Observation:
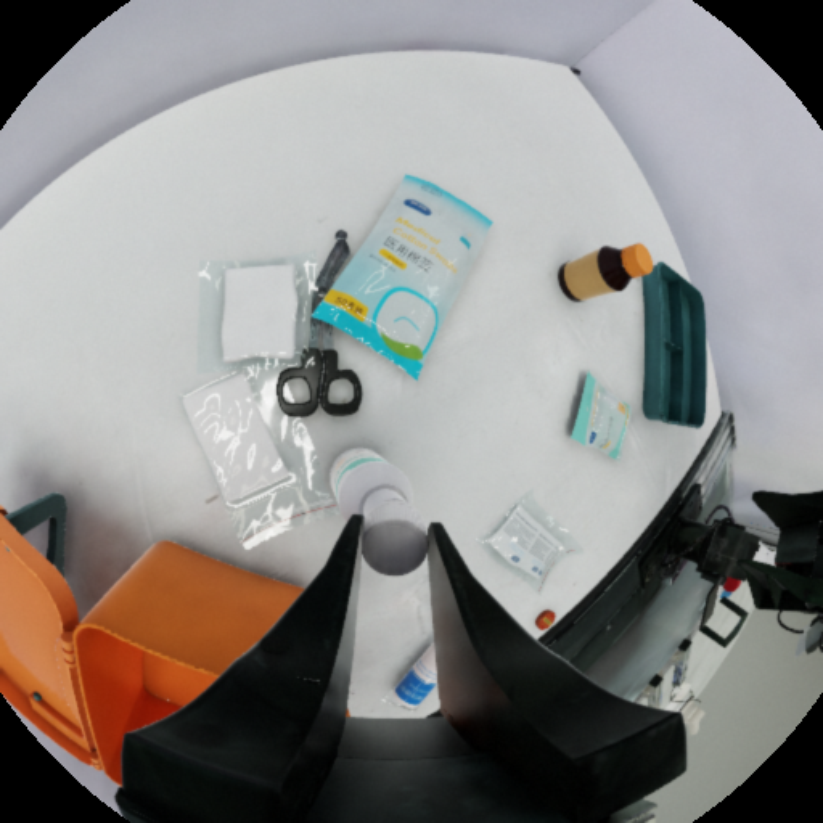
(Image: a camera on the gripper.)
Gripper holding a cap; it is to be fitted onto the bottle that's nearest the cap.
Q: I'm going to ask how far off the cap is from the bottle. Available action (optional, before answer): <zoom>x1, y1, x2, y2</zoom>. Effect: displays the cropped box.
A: <zoom>280, 440, 450, 610</zoom>
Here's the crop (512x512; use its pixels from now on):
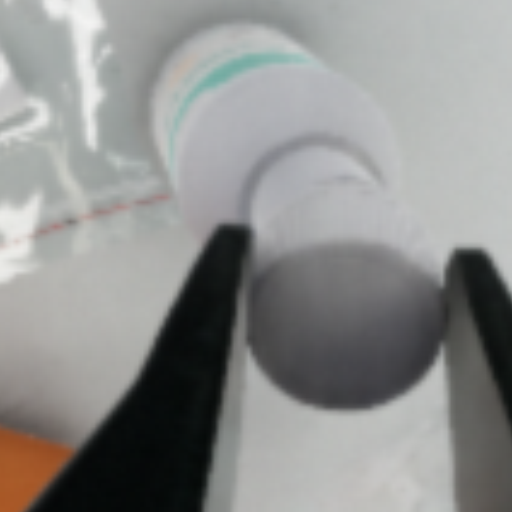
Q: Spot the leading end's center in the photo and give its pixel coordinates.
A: (343, 269)
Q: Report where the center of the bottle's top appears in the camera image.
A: (341, 242)
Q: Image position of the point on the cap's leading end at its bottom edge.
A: (344, 350)
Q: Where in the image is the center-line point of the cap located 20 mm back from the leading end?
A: (346, 329)
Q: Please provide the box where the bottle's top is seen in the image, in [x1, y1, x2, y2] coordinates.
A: [273, 176, 406, 305]
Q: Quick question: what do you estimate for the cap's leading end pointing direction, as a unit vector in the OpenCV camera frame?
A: [-0.07, -0.07, 1.00]
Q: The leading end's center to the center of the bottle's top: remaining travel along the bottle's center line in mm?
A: 15 mm
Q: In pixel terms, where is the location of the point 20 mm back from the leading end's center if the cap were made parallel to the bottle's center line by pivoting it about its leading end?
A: (384, 322)
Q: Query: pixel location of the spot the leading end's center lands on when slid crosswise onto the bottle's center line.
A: (367, 275)
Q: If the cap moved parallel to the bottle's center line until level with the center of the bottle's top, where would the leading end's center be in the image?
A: (318, 236)
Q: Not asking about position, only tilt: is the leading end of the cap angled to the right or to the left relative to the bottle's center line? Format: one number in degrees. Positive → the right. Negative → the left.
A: 15
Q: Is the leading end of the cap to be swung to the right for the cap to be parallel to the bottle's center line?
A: no
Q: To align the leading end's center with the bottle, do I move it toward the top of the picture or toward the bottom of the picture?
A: down
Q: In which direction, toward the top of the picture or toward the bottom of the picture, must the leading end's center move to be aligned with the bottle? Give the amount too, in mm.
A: down, 2 mm
